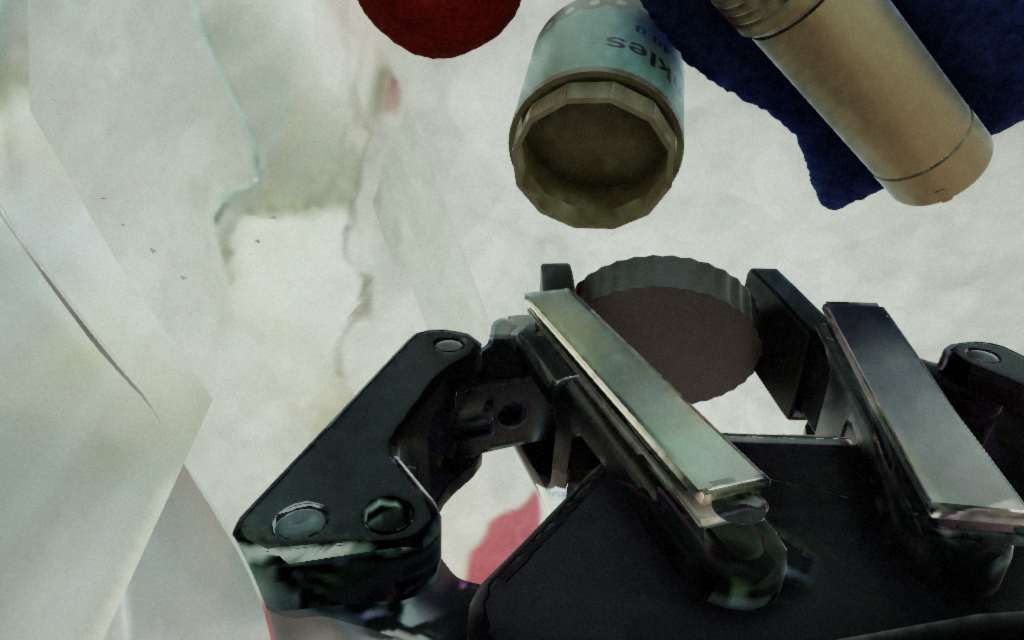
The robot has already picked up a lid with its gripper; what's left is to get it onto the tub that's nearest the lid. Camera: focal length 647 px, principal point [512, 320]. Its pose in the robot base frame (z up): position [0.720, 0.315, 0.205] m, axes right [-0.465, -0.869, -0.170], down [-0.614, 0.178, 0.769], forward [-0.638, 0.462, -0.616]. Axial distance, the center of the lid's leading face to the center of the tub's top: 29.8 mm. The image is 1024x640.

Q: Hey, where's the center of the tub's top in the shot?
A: [591, 170]
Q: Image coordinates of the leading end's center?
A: [658, 322]
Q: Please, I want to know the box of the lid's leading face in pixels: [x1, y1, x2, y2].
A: [563, 254, 759, 376]
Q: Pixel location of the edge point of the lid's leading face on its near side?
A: [669, 254]
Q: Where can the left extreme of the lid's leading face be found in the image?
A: [563, 314]
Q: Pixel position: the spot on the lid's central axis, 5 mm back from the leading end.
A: [657, 337]
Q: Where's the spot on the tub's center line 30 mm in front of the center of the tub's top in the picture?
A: [579, 251]
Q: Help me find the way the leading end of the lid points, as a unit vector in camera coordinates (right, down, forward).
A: [0.16, -0.77, 0.62]
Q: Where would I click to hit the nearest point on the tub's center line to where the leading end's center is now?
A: [579, 250]
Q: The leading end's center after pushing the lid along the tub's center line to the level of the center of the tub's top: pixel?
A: [661, 241]
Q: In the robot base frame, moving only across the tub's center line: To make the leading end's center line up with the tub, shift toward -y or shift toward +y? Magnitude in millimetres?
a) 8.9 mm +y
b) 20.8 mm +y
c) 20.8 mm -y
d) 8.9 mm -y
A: a
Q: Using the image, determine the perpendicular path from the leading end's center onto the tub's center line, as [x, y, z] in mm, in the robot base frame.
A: [30.0, 8.9, 0.0]
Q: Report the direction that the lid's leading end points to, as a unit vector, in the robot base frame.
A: [0.00, 0.01, -1.00]
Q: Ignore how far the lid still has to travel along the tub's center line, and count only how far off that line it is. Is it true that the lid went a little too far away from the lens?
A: Yes
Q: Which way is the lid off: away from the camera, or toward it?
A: away
